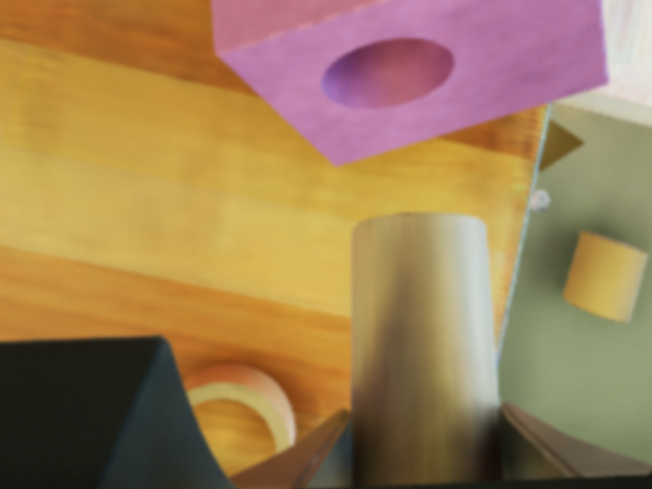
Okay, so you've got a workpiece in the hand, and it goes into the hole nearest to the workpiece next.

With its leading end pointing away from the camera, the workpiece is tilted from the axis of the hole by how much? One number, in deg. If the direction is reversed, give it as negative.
-6

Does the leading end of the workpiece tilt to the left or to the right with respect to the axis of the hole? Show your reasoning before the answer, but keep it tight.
Leading end at (418, 226)
30 mm back along its center line: (424, 378)
If it were straight, that would be at (449, 374)
The difference has a component of 26.1 px to the left
At about 5.1 px/mm, that's 26.1 / 5.1 = 5.1 mm
Its rear end leans asin(5.1 / 30) = 10° that way, so its leading end points to the right
Answer: right

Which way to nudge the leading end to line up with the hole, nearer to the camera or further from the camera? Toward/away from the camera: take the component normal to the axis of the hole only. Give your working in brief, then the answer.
Leading end at (418, 226), hole at (388, 75)
Gap along the axis ≈ 31.2 mm
Pushed straight in, it lands at (392, 100)
Its miss has a component of 24.5 px further from the camera
Scale that way ≈ 2.05 px/mm
Offset = 24.5 / 2.05 = 12.0 mm
Answer: nearer
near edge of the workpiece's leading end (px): (414, 211)
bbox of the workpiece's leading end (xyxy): [351, 210, 485, 239]
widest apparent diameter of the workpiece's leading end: 134 px
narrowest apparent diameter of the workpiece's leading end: 28 px
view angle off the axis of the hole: 61°
